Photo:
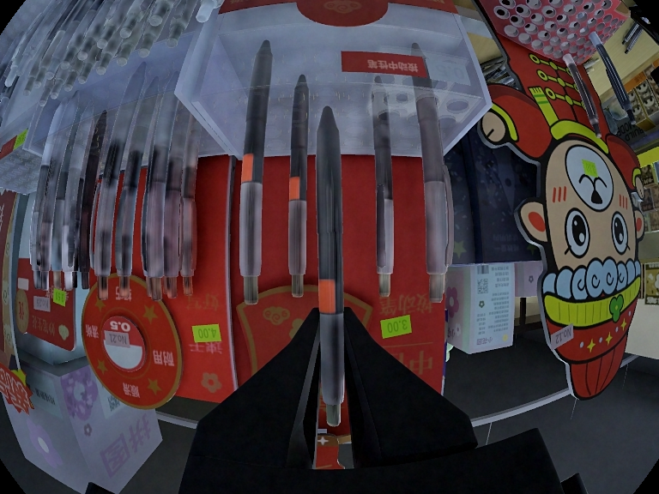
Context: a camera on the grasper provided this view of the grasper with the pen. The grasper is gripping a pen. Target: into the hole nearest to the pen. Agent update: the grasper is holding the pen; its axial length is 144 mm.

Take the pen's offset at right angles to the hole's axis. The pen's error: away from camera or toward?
Toward the camera.
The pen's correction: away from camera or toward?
Away from the camera.
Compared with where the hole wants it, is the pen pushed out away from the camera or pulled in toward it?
Pulled in
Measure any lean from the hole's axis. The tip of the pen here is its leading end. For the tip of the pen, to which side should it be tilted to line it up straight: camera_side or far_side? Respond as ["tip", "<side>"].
["tip", "far_side"]
